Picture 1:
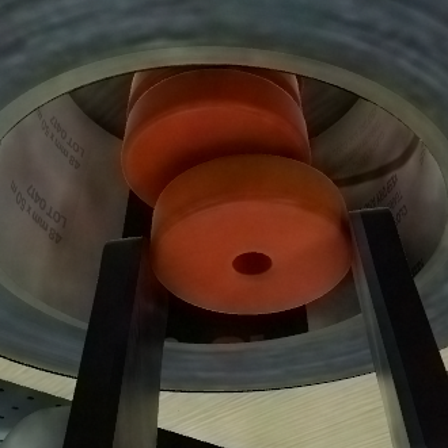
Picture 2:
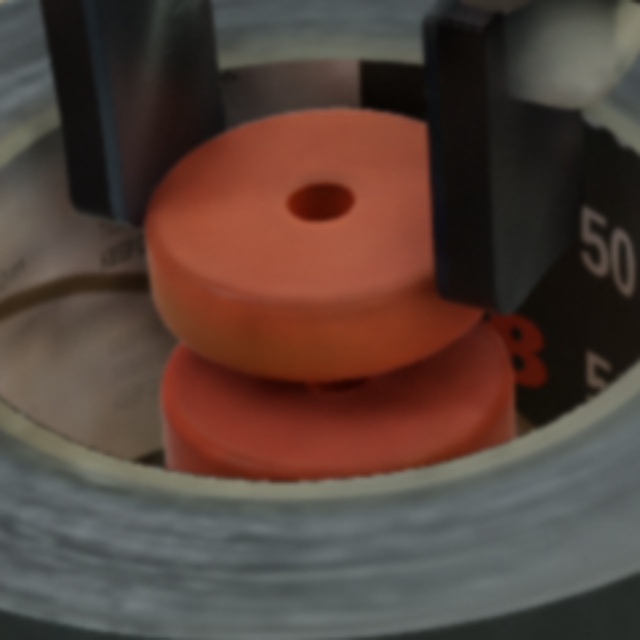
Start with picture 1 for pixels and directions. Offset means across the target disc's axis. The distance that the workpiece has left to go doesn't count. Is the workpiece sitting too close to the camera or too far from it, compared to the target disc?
Too far

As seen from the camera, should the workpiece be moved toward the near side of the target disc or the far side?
near

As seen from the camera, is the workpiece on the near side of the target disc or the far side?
far

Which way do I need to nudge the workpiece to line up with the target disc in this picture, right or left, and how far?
Left, 6.2 mm

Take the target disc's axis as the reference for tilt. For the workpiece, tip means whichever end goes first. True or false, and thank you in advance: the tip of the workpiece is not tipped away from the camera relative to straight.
False

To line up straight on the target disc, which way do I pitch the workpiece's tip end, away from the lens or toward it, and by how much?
Toward the lens, 2°
